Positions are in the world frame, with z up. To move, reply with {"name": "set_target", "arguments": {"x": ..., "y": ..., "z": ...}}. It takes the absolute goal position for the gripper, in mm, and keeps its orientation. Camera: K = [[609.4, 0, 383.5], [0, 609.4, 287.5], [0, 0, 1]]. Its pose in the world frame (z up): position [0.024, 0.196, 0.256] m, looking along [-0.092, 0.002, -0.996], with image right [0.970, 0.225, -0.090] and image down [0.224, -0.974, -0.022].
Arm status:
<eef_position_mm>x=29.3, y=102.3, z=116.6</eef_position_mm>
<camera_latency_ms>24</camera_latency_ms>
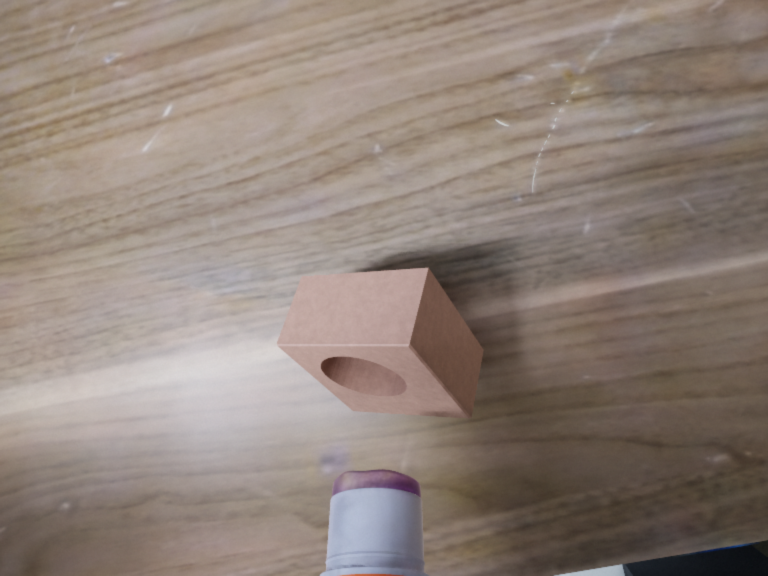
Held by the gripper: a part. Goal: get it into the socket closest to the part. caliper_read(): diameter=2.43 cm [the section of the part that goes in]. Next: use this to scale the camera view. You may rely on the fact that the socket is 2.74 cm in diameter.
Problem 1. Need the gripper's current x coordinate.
29.3
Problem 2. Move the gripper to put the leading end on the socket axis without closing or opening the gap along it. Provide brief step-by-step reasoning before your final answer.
Now at x=29.3, y=102.3, z=116.6
Move by x=-11.7, y=-4.1, z=-7.1
x: 29.3 - 11.7 = 17.6
y: 102.3 - 4.1 = 98.2
z: 116.6 - 7.1 = 109.5
Answer: {"name": "set_target", "arguments": {"x": 17.6, "y": 98.2, "z": 109.5}}
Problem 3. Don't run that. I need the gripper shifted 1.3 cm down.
{"name": "set_target", "arguments": {"x": 29.3, "y": 102.3, "z": 103.6}}
